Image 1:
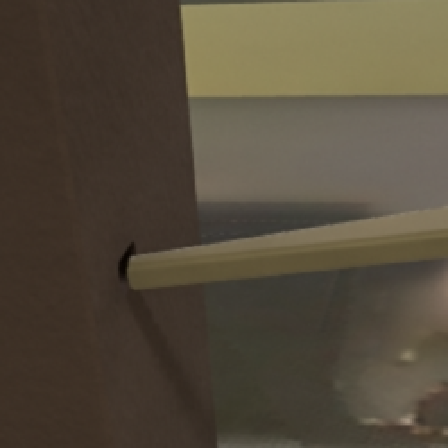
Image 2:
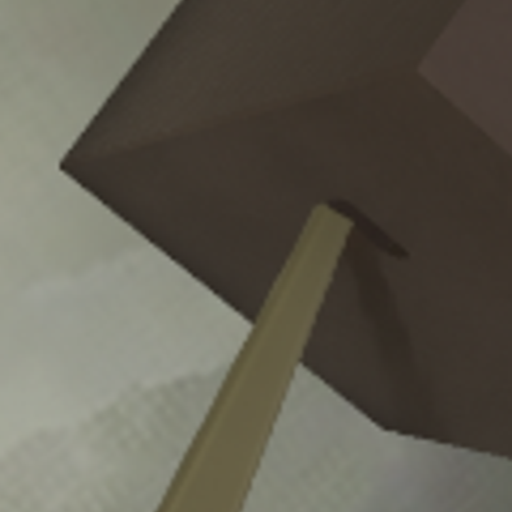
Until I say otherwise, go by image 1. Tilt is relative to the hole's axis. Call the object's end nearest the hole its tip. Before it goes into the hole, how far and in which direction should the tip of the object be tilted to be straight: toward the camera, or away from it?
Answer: 8° away from the camera
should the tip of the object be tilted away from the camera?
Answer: yes
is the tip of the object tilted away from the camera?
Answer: no
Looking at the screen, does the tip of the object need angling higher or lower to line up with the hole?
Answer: Higher
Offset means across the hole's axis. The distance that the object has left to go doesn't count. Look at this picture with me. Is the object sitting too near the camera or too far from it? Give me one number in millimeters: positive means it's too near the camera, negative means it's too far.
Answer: +3 mm
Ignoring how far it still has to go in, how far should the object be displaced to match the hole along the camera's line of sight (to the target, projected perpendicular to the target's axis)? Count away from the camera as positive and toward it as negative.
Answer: +3 mm
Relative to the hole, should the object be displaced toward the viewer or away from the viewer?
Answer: Away from the viewer
